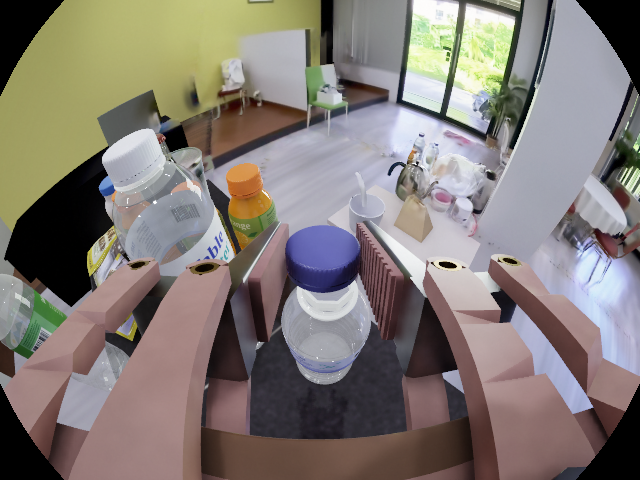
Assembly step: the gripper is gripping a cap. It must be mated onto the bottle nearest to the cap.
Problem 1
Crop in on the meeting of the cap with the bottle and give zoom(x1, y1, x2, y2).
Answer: zoom(260, 220, 370, 330)
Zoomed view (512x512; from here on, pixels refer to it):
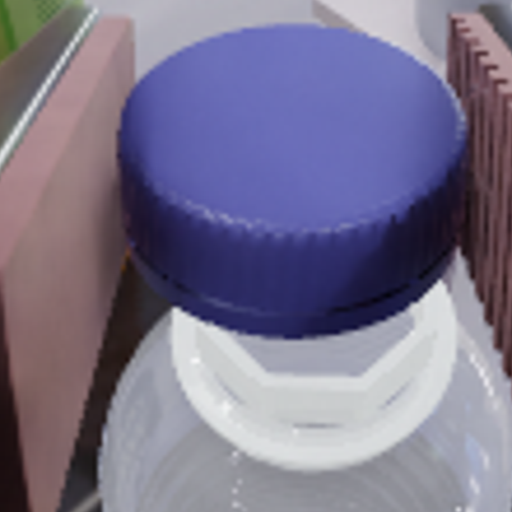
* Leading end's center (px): (292, 214)
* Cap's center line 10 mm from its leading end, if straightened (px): (292, 148)
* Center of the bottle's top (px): (316, 280)
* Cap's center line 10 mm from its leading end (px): (292, 128)
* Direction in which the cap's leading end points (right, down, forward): [0.01, 0.81, 0.58]

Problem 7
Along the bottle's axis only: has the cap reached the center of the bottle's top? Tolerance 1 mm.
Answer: No

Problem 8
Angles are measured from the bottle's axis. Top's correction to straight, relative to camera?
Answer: 14° toward the camera.
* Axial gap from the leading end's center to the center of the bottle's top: 12 mm
